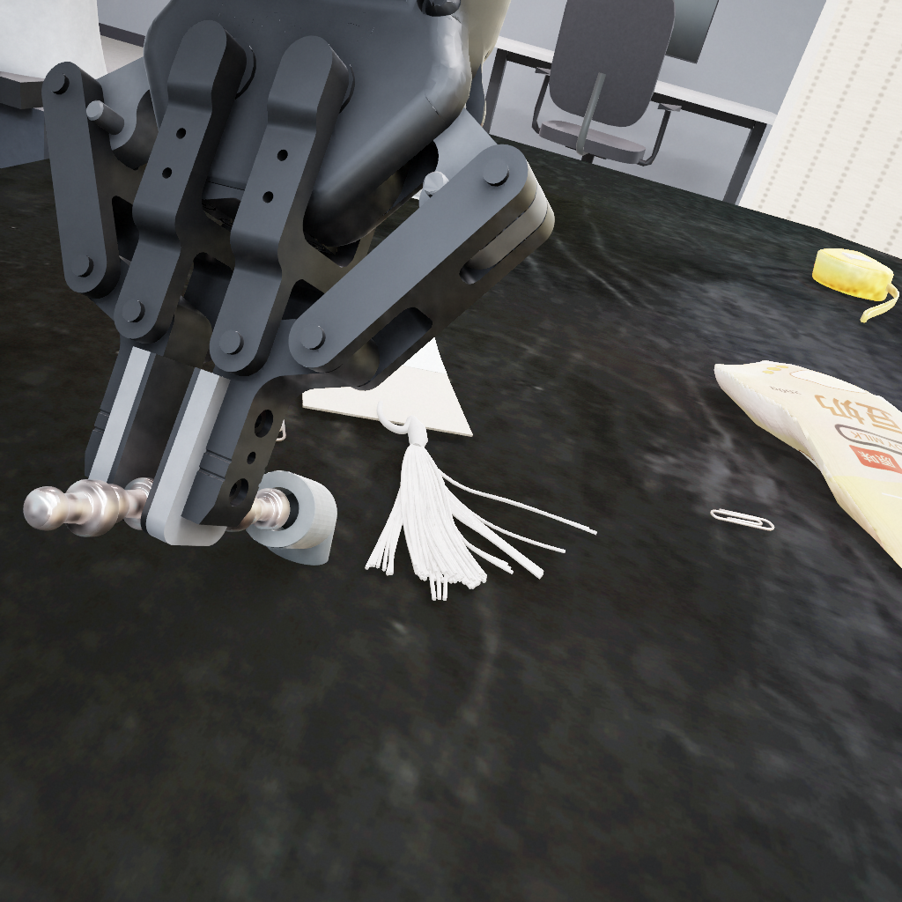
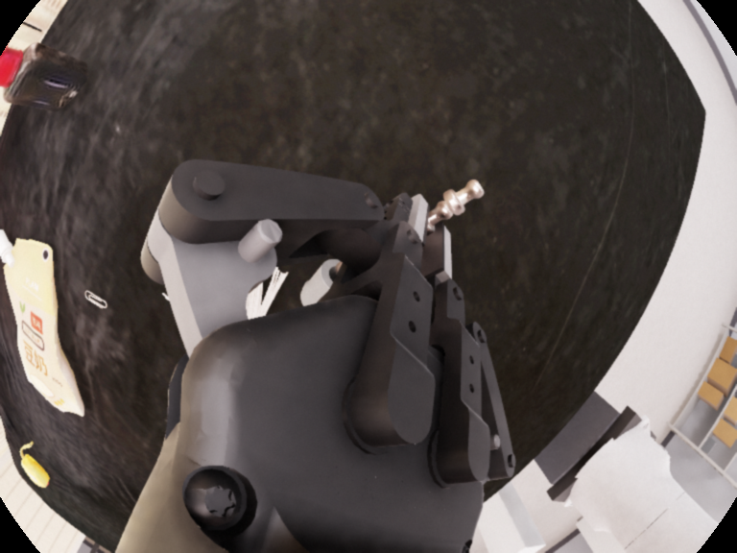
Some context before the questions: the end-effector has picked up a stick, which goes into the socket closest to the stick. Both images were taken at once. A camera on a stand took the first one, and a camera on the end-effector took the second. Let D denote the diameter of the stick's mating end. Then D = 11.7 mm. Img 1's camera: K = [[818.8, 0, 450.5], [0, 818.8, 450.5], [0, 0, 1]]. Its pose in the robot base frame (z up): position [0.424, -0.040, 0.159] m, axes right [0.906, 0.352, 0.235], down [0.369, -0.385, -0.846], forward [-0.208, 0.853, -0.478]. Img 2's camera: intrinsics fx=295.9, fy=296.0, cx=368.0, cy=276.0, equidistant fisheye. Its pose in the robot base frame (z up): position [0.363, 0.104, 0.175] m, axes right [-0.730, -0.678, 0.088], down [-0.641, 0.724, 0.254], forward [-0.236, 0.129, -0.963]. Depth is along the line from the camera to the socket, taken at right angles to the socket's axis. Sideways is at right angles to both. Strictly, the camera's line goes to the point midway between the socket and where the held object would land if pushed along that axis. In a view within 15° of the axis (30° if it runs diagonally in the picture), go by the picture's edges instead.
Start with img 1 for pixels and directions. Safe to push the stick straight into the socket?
Not yet. Tilt the stick's rear end 6° up in the image and 15° closer to the camera, pivoting on its leading end. Then guide it straight in.
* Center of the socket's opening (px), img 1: [277, 509]
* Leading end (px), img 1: [274, 509]
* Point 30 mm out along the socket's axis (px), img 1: [242, 502]
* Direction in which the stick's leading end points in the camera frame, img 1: [0.35, 0.06, 0.94]
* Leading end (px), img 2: [342, 273]
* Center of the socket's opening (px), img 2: [339, 276]
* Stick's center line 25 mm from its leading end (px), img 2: [378, 249]
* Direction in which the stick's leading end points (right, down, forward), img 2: [-0.75, 0.46, 0.48]
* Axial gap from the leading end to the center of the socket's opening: 2.4 mm
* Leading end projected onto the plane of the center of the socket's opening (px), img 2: [339, 275]
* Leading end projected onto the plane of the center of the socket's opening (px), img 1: [276, 509]
